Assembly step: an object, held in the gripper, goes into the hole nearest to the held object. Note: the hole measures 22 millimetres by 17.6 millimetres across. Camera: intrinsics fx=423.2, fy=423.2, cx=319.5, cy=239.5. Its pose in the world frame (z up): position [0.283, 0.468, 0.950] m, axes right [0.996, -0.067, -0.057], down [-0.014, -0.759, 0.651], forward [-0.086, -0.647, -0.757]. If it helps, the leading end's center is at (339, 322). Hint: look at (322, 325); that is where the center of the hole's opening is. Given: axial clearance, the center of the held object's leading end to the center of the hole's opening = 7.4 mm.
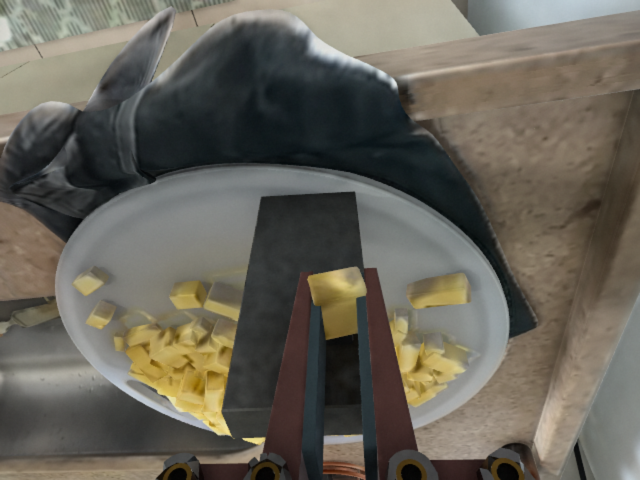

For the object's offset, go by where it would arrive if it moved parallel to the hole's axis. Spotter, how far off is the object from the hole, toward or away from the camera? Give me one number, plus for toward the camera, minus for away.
+4.8 mm

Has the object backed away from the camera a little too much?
No
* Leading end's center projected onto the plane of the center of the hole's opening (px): (339, 335)

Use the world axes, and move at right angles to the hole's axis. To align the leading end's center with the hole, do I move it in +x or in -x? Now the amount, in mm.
6.5 mm -x
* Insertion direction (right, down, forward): [0.07, 0.76, 0.65]
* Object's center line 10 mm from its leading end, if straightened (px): (338, 303)

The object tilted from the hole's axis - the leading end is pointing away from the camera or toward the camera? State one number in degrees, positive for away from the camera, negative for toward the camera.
0

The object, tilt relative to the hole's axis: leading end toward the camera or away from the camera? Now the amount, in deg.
0°

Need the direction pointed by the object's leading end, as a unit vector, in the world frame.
[-0.01, -1.00, 0.00]

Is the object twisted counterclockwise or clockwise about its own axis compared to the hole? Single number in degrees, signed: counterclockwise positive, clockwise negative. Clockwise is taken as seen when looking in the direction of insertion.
12

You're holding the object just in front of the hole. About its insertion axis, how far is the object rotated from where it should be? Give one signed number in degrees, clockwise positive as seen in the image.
-12°

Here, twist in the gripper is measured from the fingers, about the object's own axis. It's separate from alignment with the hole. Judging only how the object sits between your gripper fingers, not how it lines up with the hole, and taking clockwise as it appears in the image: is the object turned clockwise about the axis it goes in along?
No

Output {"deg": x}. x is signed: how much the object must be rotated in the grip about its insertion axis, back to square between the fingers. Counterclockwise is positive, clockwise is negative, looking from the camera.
{"deg": -14}

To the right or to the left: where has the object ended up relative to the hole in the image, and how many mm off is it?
To the right, 6.1 mm

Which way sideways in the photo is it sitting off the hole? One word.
right
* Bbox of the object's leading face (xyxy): [310, 303, 369, 342]

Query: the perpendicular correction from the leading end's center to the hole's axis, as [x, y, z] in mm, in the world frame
[-6.5, 0.0, -4.2]
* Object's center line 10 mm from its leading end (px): (338, 303)
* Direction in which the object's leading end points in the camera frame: [0.06, 0.76, 0.65]
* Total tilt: 0°
